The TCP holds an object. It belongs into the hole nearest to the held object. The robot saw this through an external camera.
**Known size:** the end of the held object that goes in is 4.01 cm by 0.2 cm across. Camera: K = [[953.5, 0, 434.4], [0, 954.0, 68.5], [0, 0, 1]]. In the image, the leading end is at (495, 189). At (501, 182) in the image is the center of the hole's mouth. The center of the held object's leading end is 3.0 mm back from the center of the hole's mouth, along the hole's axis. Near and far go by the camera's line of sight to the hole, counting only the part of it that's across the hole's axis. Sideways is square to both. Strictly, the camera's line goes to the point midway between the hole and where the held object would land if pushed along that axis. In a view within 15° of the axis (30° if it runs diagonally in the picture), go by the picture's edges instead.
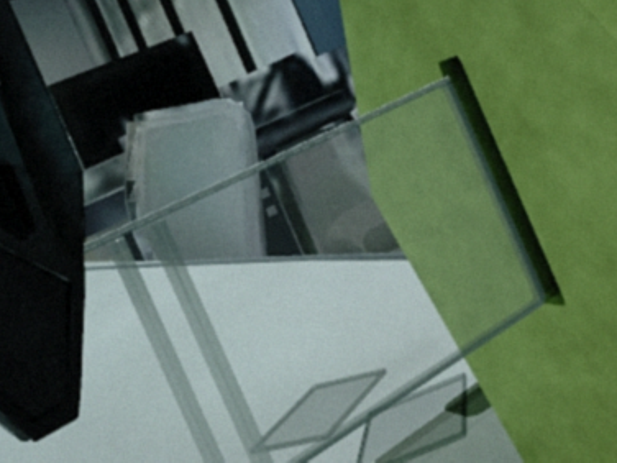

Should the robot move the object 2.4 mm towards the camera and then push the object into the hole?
No. That move goes the wrong way. Turn the object 2° clockwise, as seen from its tail end. Shift the object 2.4 mm away from the camera. Then guide it straight in.
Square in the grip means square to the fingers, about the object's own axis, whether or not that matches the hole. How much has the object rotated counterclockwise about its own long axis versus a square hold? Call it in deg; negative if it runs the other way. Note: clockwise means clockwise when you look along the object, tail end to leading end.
1
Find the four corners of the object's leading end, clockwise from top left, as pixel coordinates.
(443, 78), (449, 75), (548, 301), (541, 300)
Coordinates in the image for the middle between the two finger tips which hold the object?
(48, 433)
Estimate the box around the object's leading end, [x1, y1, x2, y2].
[443, 75, 548, 301]
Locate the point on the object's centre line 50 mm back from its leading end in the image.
(222, 342)
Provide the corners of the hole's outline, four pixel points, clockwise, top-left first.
(437, 62), (458, 55), (567, 305), (542, 303)
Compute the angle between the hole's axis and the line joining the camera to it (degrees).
59°
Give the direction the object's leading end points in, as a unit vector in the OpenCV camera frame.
[0.78, -0.35, 0.52]
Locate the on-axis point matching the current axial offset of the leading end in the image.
(487, 190)
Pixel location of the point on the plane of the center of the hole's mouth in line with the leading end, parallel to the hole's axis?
(509, 181)
